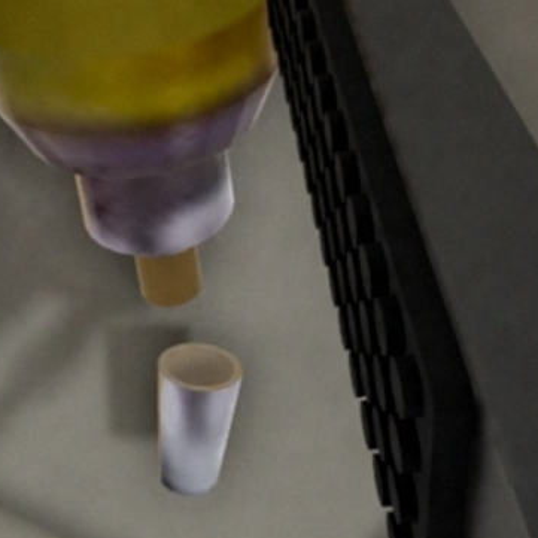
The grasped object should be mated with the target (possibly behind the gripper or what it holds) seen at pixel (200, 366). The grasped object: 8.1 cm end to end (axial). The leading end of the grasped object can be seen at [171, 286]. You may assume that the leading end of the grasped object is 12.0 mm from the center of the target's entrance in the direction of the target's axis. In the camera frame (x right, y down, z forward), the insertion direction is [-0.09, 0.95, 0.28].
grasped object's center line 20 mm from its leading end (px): [149, 148]
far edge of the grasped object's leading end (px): [173, 266]
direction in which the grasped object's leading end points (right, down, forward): [0.13, 0.88, 0.46]
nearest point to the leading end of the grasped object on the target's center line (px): [209, 281]

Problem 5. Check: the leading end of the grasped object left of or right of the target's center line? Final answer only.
left

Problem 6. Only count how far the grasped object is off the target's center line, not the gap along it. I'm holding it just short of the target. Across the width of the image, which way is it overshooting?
To the left.

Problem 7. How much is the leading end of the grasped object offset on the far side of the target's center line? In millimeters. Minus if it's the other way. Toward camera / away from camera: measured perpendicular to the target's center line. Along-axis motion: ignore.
-2

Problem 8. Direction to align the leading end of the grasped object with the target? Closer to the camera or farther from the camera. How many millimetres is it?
2 mm farther

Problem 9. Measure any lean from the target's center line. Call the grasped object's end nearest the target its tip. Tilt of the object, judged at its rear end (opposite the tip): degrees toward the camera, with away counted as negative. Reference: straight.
12°

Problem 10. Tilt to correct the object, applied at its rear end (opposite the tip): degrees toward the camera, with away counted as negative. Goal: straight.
-12°

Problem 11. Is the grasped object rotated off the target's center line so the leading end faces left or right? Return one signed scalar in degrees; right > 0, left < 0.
12

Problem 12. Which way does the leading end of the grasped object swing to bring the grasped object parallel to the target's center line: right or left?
left
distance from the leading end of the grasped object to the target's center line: 5 mm
